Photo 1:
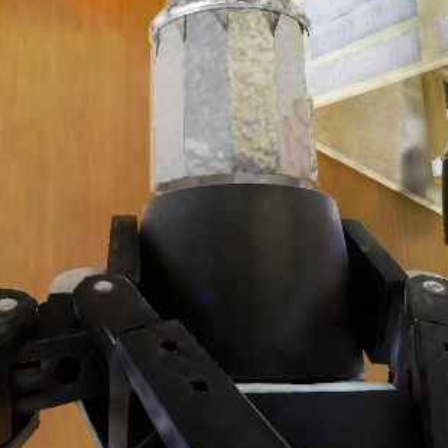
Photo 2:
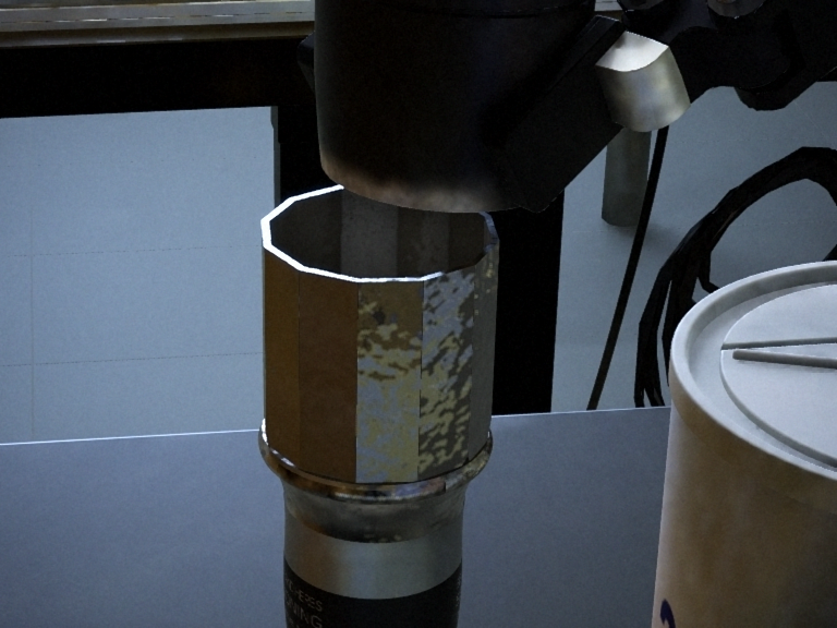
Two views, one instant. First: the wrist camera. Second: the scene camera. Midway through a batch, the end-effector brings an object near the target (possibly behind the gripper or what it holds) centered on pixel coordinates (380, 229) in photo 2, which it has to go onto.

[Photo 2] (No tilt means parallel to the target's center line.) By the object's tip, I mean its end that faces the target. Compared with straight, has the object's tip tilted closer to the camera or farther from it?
Closer to the camera.

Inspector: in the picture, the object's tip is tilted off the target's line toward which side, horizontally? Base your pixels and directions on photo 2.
Left

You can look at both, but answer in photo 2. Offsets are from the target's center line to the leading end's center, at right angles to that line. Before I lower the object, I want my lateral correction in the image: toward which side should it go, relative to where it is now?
The left.

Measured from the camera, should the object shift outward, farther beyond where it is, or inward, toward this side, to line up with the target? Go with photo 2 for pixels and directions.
Inward

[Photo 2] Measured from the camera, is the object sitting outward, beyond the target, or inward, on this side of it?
Outward

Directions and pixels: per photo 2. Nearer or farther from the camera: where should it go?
nearer
